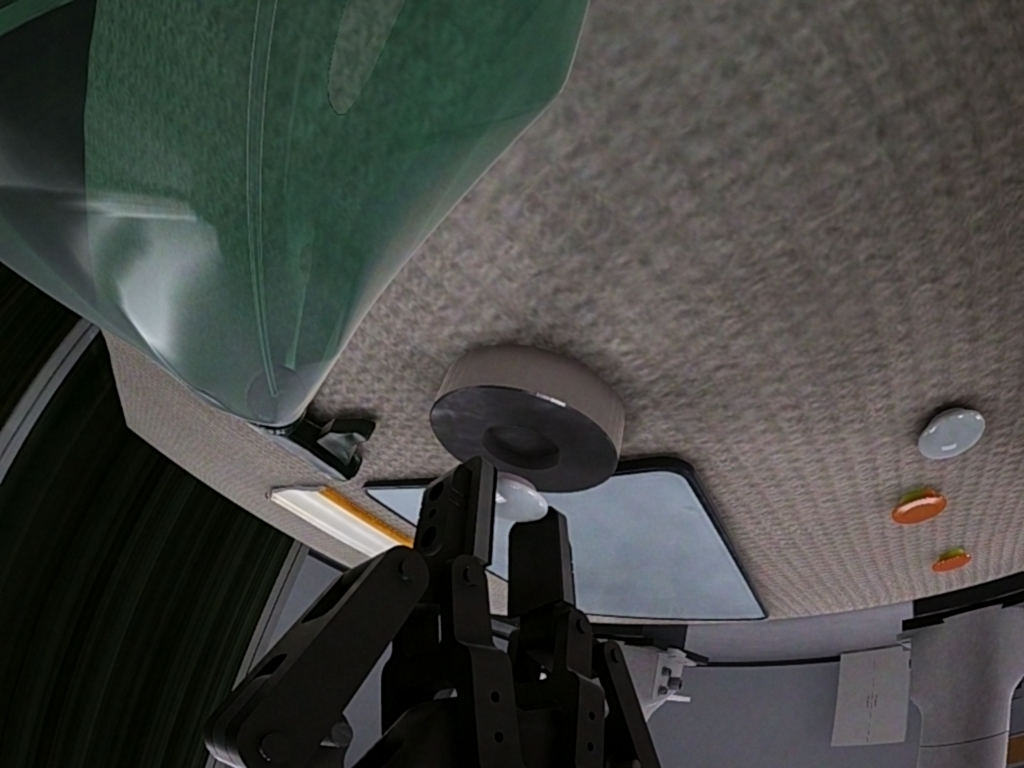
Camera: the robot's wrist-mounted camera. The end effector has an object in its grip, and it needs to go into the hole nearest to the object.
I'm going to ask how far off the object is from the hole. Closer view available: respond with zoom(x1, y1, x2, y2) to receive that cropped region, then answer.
zoom(420, 340, 600, 520)
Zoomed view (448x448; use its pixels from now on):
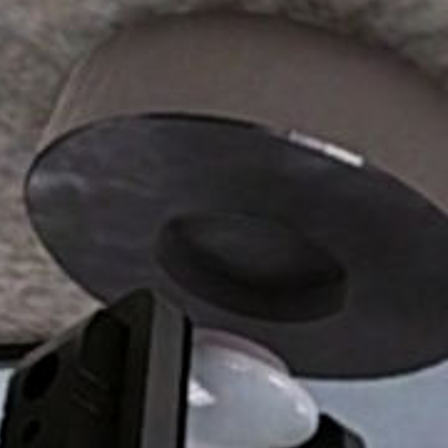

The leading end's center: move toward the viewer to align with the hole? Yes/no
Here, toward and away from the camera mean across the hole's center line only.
no

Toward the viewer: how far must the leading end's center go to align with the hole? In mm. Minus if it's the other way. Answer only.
-3.2

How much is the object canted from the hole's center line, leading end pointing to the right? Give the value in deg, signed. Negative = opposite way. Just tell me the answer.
-1

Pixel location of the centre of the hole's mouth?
[250, 271]

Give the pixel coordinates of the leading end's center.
[221, 364]

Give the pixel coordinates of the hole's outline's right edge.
[348, 300]

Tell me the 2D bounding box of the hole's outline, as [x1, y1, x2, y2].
[152, 212, 350, 322]

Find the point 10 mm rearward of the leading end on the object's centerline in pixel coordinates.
[202, 427]

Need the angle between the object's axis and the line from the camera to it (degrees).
65

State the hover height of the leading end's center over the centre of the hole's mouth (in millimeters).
17.1

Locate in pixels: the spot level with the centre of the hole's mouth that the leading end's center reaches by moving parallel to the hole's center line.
[253, 261]
